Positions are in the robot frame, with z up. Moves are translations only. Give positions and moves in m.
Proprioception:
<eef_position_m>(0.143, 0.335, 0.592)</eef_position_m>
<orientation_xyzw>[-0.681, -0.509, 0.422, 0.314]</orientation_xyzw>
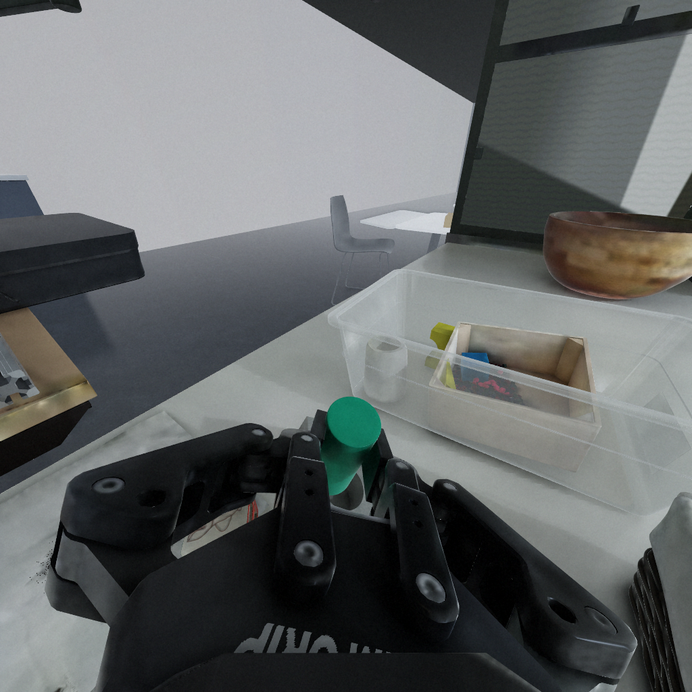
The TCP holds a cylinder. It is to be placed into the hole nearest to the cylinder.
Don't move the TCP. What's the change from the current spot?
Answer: (0.000, 0.000, 0.000)
